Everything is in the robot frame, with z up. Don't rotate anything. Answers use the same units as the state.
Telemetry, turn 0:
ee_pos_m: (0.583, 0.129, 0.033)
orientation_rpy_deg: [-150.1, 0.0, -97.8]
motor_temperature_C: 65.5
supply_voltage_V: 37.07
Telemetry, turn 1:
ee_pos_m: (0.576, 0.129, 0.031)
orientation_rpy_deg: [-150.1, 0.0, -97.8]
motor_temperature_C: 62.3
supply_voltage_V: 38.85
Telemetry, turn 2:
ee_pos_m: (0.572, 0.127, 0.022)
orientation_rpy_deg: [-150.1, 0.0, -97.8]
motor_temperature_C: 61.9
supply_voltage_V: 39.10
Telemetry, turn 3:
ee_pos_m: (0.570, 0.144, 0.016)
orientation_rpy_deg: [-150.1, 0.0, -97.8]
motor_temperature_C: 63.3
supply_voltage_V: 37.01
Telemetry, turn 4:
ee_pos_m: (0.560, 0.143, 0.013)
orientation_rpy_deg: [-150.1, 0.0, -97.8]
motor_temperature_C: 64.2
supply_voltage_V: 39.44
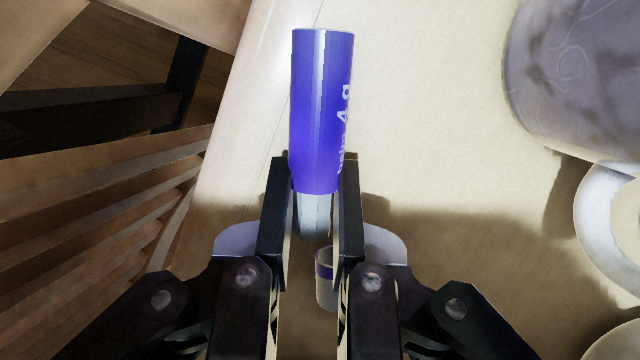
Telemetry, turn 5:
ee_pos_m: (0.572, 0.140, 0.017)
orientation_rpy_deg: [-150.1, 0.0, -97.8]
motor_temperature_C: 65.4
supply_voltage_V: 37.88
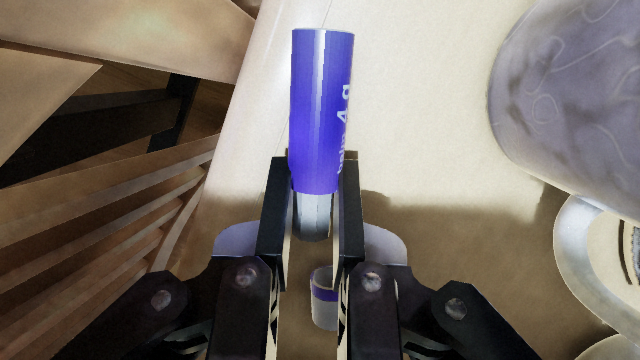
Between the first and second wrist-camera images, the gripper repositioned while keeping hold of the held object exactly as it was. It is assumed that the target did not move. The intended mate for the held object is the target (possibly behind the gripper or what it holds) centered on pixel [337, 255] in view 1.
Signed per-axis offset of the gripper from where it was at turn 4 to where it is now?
(0.012, -0.003, 0.004)

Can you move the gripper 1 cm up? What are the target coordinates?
(0.572, 0.140, 0.027)
